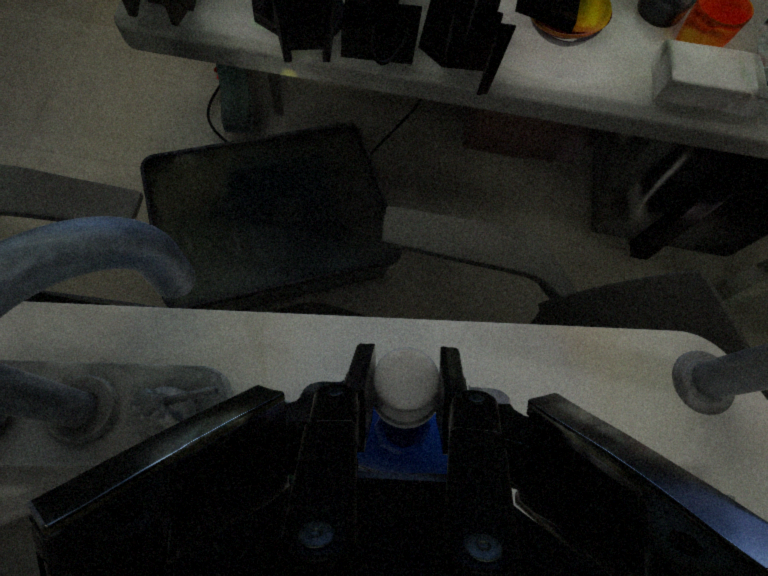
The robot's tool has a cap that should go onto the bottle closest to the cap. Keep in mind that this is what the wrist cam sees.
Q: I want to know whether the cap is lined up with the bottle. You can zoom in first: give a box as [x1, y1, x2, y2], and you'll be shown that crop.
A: [300, 310, 490, 500]
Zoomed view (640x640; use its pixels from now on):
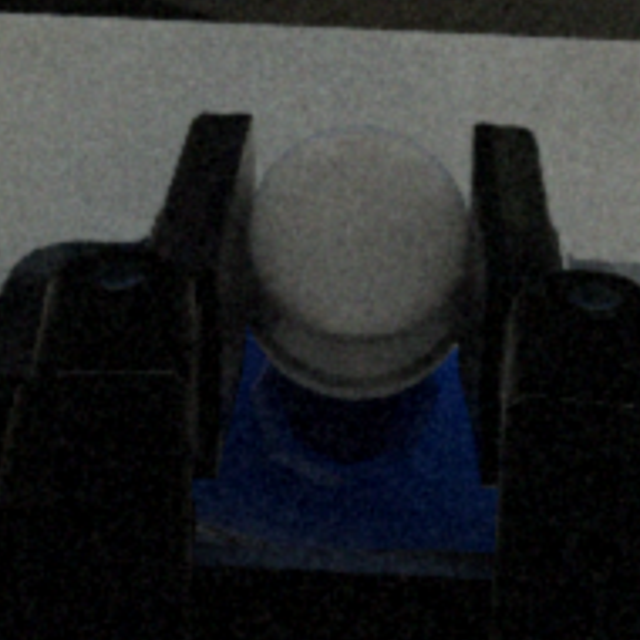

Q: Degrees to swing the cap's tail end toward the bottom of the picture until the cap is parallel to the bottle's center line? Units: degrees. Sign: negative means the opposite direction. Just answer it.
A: 3

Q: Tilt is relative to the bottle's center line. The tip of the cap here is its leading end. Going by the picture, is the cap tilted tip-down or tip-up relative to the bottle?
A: tip-down

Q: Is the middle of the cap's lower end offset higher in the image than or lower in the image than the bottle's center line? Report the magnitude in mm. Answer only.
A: Higher, 10 mm

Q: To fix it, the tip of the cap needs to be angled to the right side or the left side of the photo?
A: It needs to be angled to the left side.

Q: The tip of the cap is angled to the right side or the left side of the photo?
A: It is angled to the right side.

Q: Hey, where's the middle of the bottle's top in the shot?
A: (350, 386)

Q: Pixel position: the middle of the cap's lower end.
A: (356, 279)

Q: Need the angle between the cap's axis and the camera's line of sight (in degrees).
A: 12°

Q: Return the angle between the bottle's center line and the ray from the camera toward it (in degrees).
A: 9°

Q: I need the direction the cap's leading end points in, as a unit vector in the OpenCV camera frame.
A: [0.03, 0.40, 0.91]

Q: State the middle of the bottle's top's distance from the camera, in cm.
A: 19.5 cm

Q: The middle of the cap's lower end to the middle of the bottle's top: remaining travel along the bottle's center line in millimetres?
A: Unclear from nearly end-on: roughly 6 to 26 mm. A side view would help.

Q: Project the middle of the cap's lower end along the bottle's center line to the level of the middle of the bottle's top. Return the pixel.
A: (341, 295)
